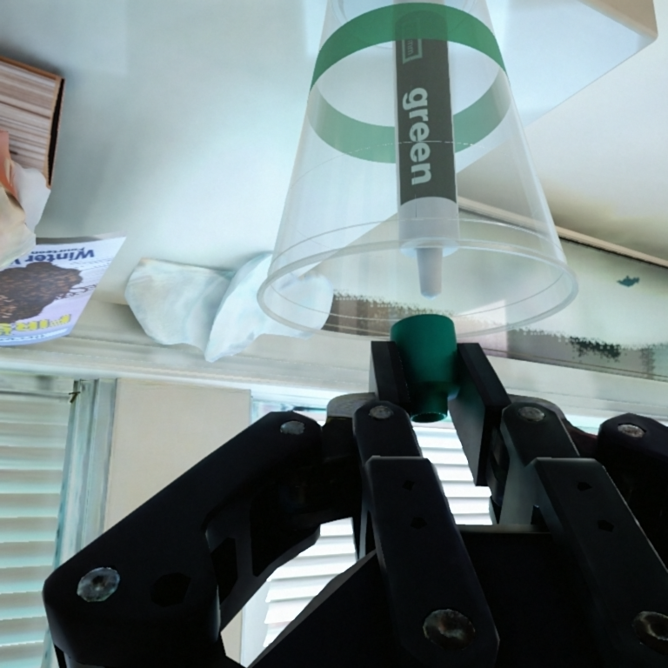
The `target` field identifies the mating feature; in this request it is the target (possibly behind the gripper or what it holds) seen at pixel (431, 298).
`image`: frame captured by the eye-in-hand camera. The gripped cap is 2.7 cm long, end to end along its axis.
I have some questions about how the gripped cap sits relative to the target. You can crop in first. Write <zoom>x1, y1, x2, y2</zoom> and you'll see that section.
<zoom>330, 260, 510, 440</zoom>
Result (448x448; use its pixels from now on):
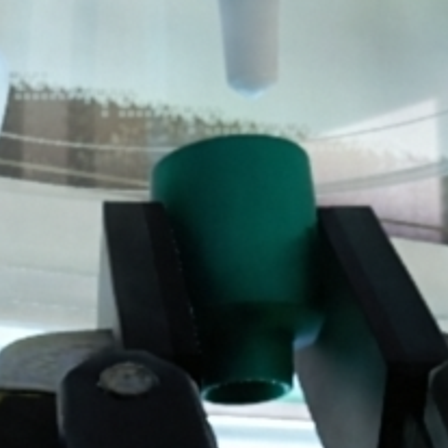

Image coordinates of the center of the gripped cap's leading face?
(228, 165)

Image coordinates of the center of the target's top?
(252, 95)

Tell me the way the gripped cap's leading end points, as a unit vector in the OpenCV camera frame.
[0.00, -0.90, 0.44]

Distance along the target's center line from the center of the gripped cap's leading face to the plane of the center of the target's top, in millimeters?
8.4 mm

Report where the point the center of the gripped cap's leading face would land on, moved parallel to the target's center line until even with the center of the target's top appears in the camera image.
(226, 95)

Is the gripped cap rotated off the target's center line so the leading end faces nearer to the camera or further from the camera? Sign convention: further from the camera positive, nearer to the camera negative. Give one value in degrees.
11.7

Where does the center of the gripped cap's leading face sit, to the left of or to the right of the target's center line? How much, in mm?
left, 3.0 mm

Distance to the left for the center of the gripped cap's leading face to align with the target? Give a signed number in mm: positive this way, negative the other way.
-3.0
